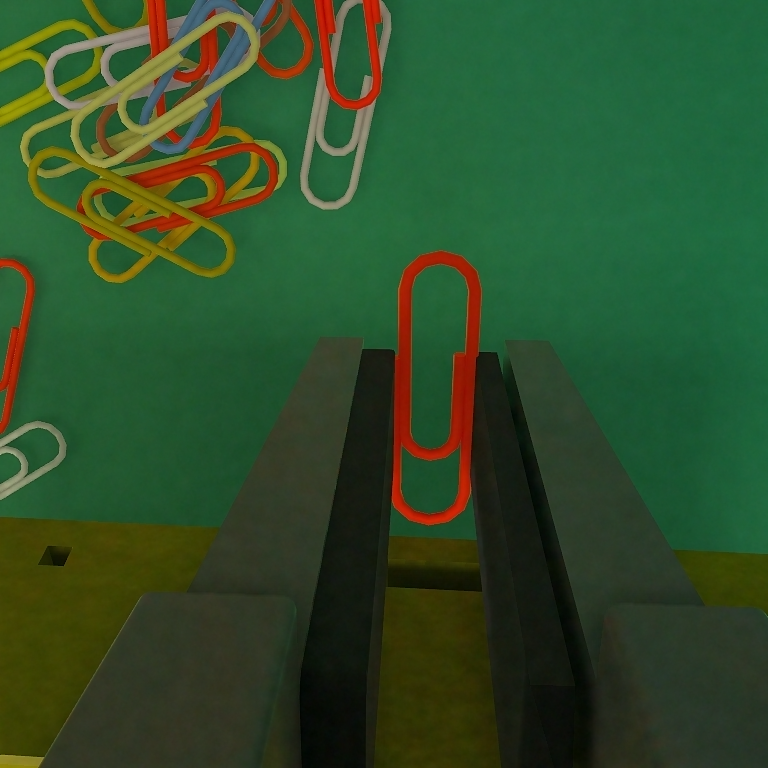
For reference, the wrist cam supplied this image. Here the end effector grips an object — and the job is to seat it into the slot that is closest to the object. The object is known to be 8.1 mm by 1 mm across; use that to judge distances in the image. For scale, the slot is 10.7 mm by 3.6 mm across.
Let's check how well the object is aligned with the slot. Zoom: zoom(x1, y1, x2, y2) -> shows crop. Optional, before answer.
zoom(200, 140, 670, 610)
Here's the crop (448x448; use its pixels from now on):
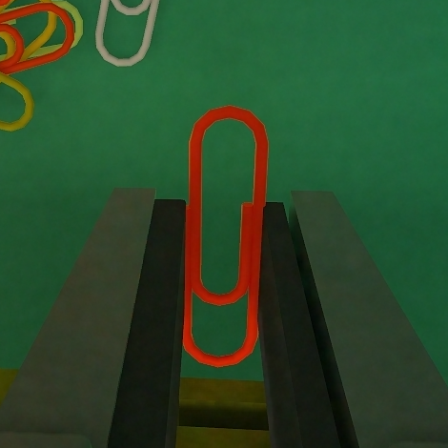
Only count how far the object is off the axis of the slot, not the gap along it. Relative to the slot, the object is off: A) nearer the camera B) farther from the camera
B
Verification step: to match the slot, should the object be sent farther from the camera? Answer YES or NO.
NO
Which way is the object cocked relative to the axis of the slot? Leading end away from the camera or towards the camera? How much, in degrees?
12° towards
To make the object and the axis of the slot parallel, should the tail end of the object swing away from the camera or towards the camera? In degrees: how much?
12° towards
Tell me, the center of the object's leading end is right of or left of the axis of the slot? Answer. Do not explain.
left
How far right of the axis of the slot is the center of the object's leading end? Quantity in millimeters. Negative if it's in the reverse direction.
-1.2
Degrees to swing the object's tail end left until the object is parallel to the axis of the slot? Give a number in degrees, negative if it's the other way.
-1
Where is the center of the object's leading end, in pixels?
(218, 366)
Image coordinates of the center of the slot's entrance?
(226, 414)
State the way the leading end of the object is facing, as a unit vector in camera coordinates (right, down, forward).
[0.00, 0.92, 0.40]
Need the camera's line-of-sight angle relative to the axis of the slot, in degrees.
43
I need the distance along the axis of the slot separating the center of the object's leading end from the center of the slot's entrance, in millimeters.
2.8
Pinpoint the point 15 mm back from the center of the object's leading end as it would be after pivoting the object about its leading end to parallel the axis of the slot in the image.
(224, 250)
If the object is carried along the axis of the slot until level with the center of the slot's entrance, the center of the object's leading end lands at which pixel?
(217, 385)
